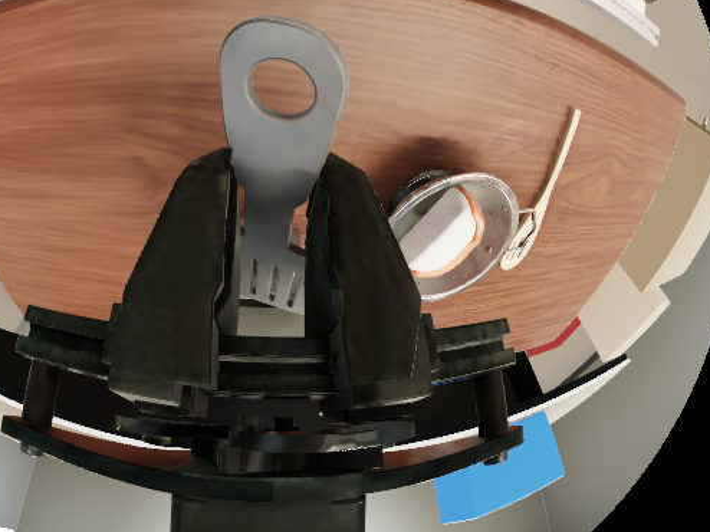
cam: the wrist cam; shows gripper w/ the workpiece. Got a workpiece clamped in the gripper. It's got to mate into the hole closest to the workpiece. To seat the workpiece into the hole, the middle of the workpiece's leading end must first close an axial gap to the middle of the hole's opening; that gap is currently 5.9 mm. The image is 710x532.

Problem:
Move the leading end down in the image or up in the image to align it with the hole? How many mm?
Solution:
0.9 mm up
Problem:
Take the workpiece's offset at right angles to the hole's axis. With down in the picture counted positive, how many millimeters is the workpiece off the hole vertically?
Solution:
0.9 mm
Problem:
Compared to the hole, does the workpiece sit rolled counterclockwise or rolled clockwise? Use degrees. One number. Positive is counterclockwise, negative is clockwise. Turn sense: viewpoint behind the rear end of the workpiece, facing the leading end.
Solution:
-20
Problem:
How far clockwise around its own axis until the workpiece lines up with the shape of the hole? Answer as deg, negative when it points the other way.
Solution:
-20
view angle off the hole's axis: 7 degrees
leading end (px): [262, 300]
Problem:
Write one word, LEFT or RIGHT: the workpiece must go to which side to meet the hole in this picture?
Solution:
LEFT
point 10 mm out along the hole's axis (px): [243, 296]
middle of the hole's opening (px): [244, 299]
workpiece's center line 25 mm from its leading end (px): [265, 267]
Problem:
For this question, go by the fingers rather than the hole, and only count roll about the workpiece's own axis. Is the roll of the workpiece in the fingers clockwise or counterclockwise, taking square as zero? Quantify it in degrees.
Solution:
20 degrees clockwise
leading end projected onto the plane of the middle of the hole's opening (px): [262, 301]
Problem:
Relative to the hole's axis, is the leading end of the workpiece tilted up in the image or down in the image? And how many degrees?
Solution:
19 degrees down
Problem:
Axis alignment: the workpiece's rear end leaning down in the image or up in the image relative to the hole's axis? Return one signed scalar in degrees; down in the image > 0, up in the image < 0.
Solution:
-19
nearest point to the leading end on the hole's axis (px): [243, 297]
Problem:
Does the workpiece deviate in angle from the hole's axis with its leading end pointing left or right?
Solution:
left
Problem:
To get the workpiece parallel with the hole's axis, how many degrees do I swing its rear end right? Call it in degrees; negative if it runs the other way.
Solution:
-2
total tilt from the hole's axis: 19 degrees
